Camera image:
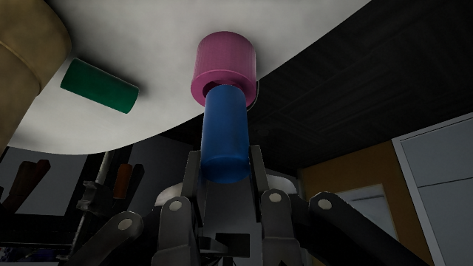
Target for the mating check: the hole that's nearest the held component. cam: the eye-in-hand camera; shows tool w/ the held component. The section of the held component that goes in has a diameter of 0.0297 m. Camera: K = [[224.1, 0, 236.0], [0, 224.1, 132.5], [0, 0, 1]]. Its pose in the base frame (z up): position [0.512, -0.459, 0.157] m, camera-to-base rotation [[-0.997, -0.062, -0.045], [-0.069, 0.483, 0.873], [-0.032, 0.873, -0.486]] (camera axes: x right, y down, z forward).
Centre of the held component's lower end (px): x=225, y=100
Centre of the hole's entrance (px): x=223, y=93
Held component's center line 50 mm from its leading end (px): x=226, y=155
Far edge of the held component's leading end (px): x=224, y=114
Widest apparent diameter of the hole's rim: 42 px
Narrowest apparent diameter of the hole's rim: 26 px
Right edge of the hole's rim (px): x=244, y=95
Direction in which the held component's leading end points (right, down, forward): [-0.04, -0.75, 0.66]
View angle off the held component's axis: 40.1 degrees
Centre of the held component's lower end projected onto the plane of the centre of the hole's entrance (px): x=226, y=85
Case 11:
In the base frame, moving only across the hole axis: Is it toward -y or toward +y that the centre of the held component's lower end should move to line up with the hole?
+y
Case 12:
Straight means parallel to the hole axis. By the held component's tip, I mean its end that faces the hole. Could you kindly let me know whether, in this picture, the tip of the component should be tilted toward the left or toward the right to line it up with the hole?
The tip should be tilted toward the right.
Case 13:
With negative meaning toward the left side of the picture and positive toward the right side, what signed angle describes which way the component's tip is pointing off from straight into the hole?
-2.8°
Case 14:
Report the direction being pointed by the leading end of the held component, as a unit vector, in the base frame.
[0.05, 0.22, -0.97]
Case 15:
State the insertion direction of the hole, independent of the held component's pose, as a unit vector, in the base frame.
[0.00, 0.00, -1.00]
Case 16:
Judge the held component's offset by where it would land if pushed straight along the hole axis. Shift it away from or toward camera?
Away
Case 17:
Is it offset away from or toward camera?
Toward
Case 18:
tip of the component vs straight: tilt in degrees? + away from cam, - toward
+12.8°
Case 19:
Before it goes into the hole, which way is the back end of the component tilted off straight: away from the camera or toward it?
The back end is tilted 12.8° toward the camera.
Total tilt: 13.1 degrees
